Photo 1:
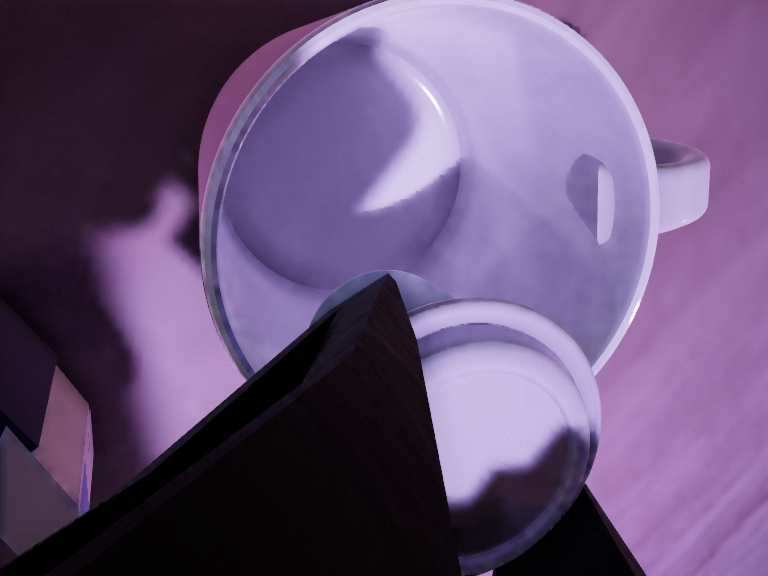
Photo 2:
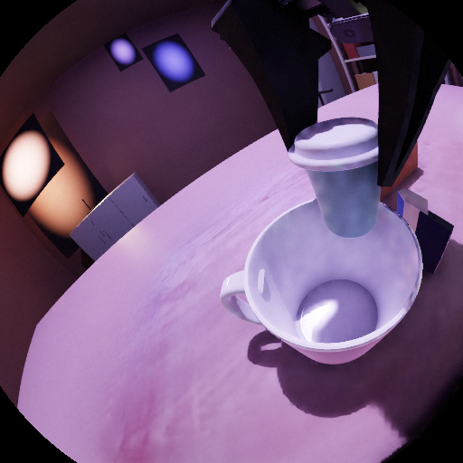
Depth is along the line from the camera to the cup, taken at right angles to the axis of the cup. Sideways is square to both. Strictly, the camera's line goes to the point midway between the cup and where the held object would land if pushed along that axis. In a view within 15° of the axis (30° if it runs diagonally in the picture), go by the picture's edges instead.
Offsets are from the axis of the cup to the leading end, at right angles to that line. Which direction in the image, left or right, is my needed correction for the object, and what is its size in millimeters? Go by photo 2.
Left, 11.1 mm

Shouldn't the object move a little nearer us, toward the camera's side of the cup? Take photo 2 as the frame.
Yes

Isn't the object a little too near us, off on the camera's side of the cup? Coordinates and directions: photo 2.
No
